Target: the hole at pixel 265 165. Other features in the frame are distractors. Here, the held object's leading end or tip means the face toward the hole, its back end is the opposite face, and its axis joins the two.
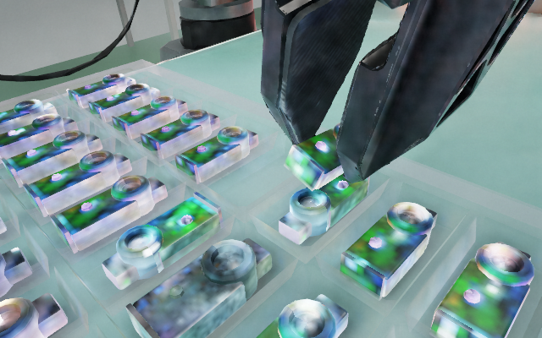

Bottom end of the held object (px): (329, 160)
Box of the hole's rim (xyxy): [196, 132, 328, 209]
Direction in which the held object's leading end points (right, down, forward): [-0.29, 0.70, 0.66]
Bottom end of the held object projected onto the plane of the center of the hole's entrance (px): (329, 172)
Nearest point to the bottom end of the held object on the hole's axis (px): (264, 153)

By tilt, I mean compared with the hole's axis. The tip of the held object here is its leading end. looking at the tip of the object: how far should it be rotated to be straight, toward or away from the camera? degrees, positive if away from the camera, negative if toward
-8°

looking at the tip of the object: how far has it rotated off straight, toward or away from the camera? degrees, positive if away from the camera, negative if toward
+8°

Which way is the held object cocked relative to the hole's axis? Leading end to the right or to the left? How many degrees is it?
Left, 20°

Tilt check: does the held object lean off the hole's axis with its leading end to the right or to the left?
Left

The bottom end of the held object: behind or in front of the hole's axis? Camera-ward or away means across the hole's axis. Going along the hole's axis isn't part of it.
In front

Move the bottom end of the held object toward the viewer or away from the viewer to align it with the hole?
Away
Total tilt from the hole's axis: 22°
